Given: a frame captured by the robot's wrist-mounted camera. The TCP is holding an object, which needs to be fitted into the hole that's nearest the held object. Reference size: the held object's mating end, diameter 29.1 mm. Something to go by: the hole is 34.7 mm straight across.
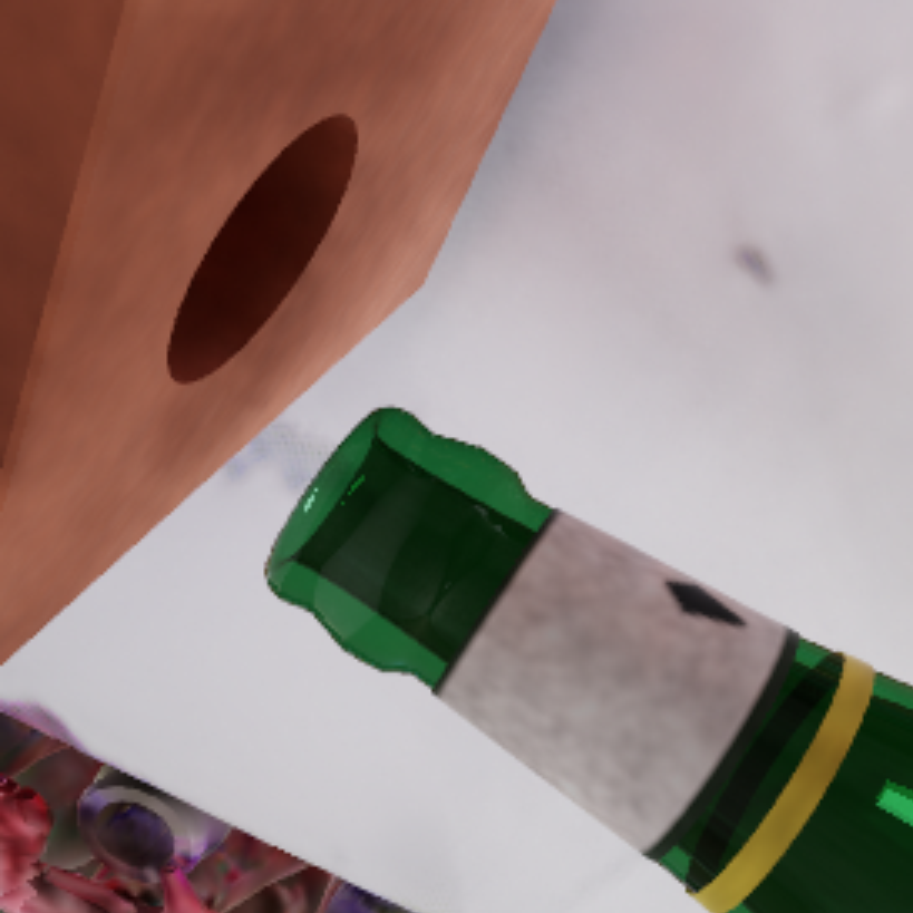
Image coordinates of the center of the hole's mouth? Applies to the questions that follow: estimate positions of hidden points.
(266, 251)
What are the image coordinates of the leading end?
(325, 492)
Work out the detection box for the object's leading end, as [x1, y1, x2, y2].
[258, 400, 389, 584]
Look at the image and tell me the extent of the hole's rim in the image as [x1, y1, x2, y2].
[167, 114, 357, 384]
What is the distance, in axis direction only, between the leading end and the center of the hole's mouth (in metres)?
0.0178
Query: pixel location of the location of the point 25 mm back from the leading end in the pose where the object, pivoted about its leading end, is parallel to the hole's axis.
(509, 607)
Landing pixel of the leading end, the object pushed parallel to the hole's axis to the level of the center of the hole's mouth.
(189, 406)
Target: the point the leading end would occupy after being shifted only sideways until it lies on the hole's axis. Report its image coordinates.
(408, 344)
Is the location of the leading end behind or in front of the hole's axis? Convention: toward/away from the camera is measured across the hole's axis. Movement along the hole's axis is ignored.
Behind
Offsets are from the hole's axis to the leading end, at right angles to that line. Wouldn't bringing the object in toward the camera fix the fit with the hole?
Yes
